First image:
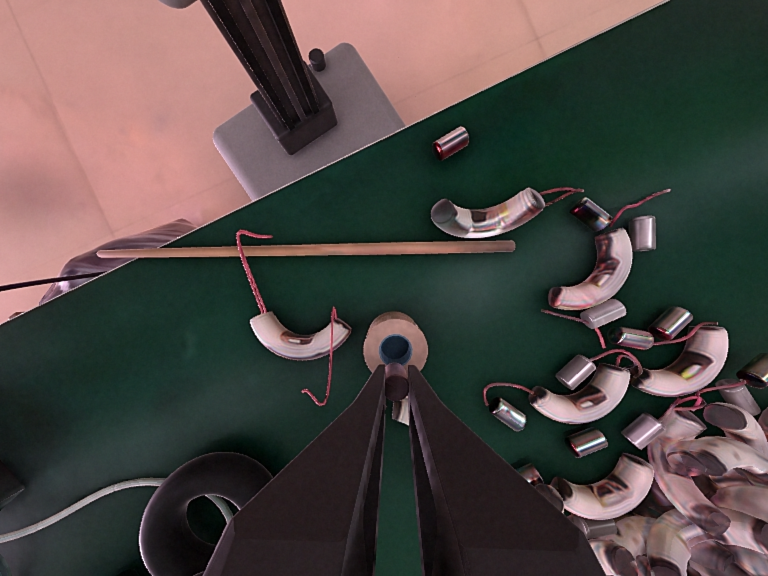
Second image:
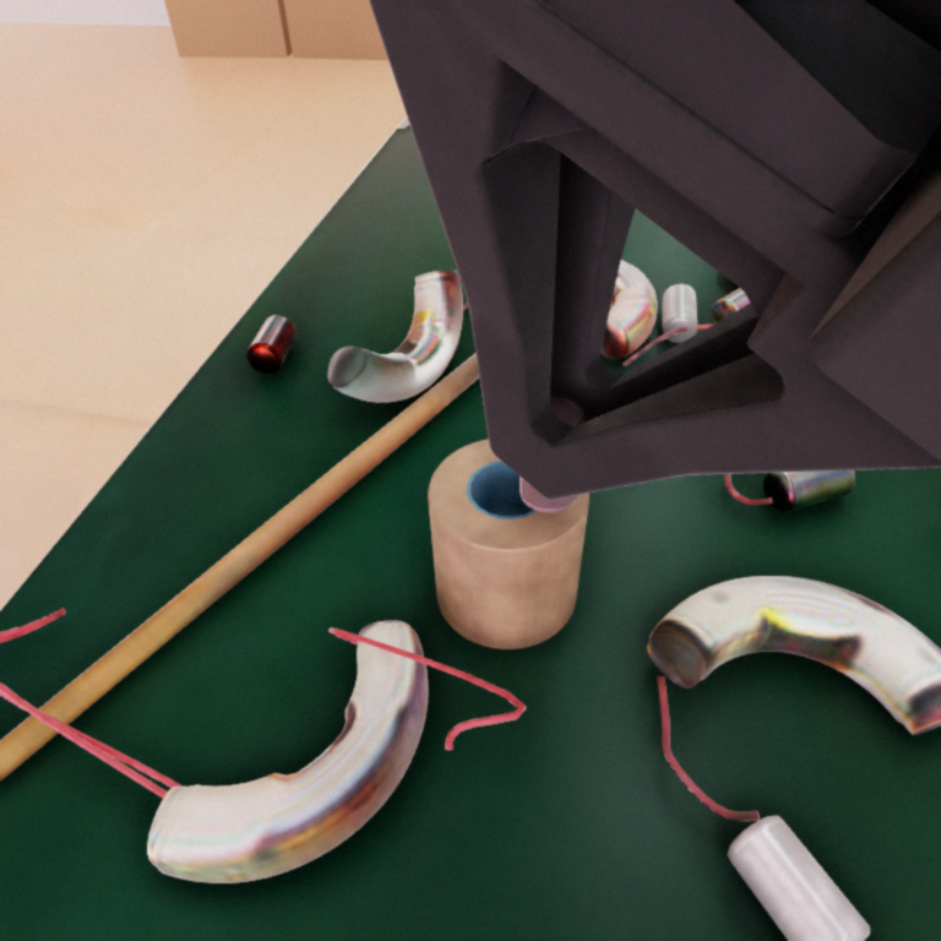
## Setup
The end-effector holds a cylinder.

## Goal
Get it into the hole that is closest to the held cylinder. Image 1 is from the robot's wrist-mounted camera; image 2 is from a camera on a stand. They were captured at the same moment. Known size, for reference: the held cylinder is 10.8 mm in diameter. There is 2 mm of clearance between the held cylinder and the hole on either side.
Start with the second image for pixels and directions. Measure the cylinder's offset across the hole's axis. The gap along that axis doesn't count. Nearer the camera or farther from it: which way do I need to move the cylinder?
Farther from it.
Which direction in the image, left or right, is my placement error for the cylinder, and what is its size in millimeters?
Right, 7.8 mm
